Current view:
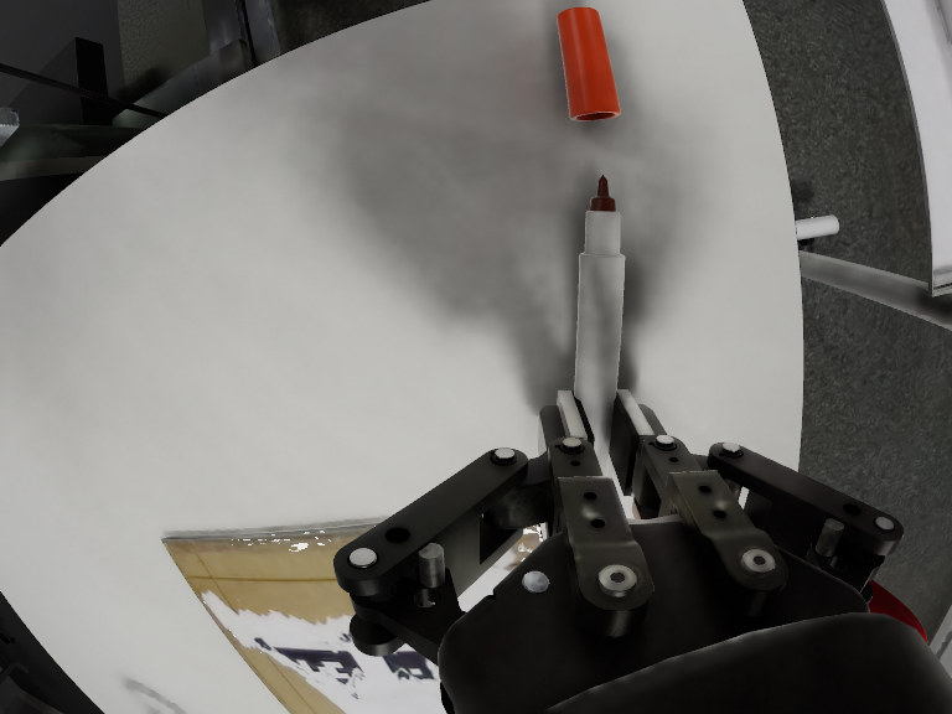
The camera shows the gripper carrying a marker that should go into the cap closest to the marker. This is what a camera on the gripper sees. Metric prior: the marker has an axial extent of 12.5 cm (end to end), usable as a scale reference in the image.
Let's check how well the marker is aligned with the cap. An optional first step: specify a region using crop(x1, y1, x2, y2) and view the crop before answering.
crop(490, 80, 700, 290)
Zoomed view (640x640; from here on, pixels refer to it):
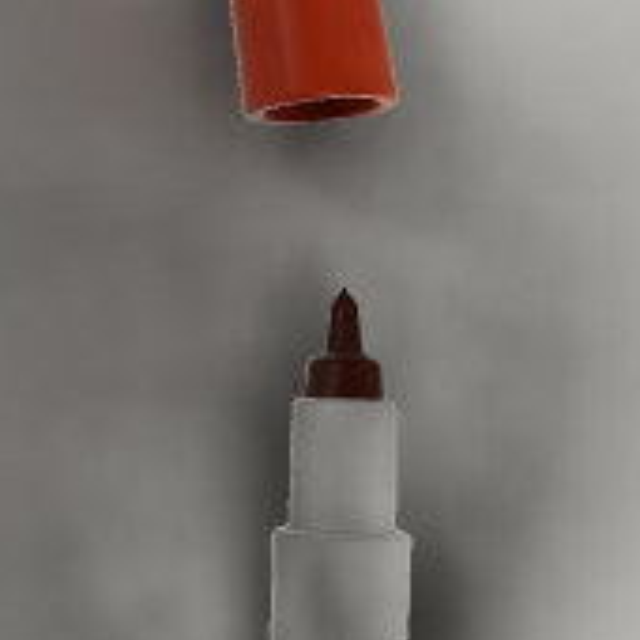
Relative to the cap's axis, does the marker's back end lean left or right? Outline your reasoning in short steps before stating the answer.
Leading end at (344, 287)
30 mm back along its center line: (340, 567)
If it were straight, that would be at (373, 565)
The difference has a component of 32.7 px left
At about 9.17 px/mm, that's 32.7 / 9.17 = 3.6 mm
Its back end leans asin(3.6 / 30) = 7° that way, so its leading end points right
Answer: Left
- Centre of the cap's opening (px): (322, 110)
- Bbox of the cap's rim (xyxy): [265, 98, 379, 121]
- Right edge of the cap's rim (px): (379, 104)
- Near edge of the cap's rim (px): (320, 100)
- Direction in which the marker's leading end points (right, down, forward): [-0.02, -0.95, -0.30]
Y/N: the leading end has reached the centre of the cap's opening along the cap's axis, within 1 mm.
No
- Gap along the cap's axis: 18.9 mm
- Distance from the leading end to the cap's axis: 1.8 mm
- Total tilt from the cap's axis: 7°
